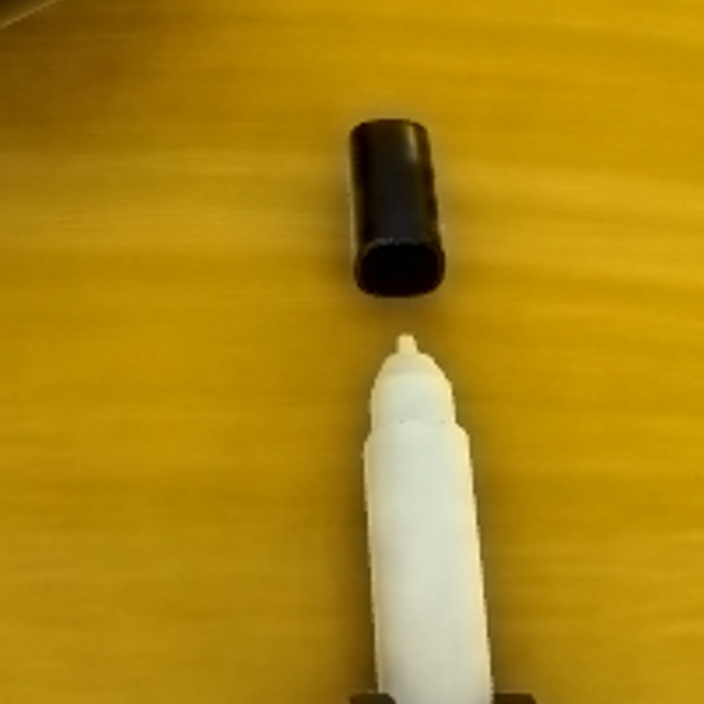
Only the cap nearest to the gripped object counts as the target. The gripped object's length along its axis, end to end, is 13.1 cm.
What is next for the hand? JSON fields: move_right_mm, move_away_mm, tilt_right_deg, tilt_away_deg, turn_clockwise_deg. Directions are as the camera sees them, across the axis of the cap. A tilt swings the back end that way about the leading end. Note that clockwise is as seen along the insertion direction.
{"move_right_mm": 0.1, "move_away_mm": -1.5, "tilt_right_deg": -1, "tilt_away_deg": 1, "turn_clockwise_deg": 0}
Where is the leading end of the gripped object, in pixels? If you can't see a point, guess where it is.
[405, 337]
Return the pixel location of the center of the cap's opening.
[399, 269]
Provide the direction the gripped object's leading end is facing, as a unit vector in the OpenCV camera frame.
[-0.02, -0.90, 0.43]
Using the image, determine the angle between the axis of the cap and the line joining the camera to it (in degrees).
49
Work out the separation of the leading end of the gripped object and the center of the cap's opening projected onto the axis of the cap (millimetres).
15.6
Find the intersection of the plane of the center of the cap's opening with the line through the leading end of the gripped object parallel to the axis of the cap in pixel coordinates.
[399, 274]
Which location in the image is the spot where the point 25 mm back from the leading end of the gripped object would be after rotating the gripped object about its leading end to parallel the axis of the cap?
[414, 450]
